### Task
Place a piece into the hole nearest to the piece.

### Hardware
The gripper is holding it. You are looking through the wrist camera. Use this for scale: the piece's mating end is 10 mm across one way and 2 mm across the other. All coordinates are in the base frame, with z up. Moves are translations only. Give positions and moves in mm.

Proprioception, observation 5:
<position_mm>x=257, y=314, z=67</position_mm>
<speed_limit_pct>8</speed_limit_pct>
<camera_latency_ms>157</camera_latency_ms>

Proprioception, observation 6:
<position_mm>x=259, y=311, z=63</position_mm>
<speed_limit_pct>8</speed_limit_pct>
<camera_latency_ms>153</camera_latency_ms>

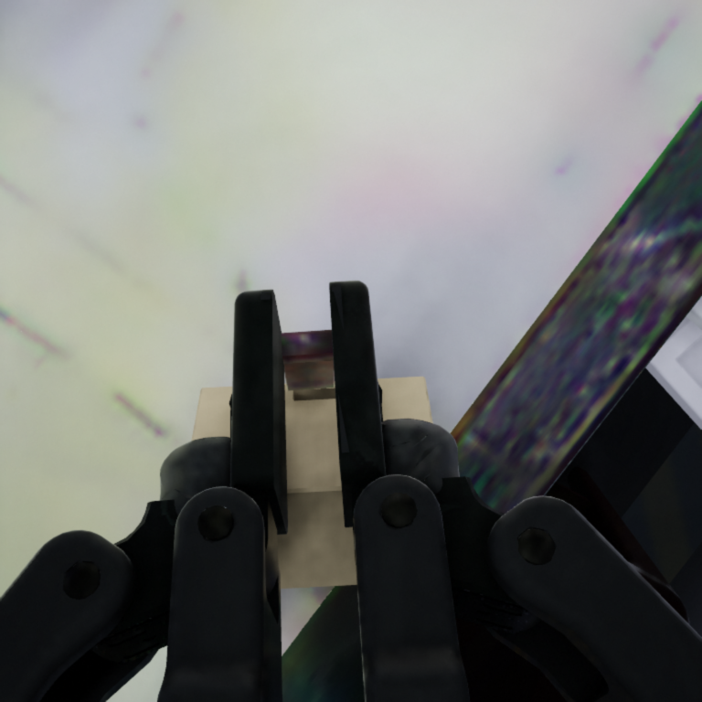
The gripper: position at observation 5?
x=257, y=314, z=67

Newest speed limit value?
8%
